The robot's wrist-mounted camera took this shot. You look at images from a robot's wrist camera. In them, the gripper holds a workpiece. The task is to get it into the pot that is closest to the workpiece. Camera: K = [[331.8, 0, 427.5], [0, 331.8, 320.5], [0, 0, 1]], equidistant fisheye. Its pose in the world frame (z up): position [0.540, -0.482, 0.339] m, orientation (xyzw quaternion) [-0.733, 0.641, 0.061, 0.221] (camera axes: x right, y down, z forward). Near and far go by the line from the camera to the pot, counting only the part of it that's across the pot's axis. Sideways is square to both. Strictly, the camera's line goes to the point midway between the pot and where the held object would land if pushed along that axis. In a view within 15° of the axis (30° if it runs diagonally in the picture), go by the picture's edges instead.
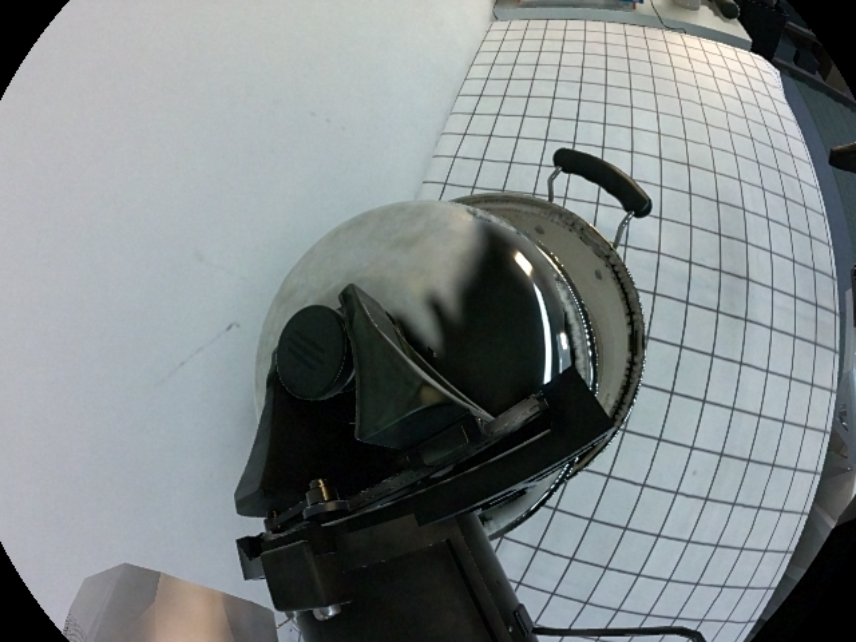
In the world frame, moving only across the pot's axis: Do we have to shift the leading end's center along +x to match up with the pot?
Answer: yes
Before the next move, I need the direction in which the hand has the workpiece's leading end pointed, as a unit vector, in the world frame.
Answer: [0.01, 0.01, -1.00]
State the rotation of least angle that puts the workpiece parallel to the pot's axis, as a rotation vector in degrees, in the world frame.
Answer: [0, 0, 0]
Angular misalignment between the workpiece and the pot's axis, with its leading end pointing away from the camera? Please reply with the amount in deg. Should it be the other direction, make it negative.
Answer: 0
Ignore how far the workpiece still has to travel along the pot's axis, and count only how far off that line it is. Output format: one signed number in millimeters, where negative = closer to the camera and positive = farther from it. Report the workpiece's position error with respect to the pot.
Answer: 19
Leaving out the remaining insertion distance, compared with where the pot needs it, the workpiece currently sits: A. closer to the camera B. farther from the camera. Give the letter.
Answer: B
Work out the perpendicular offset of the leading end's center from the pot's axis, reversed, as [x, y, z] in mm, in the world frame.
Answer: [33.5, -30.2, 0.0]
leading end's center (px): x=398, y=371
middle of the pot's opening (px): x=476, y=334
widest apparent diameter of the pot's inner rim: 310 px
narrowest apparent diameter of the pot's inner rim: 295 px
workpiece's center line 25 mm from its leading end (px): x=376, y=365
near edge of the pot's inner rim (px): x=630, y=401
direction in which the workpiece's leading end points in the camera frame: [0.37, 0.24, 0.90]
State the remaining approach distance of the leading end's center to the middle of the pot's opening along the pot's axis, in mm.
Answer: Hard to tell from this far: probably 38 to 61 mm. A closer look would help.
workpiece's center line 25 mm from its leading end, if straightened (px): x=375, y=365
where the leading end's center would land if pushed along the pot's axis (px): x=426, y=377
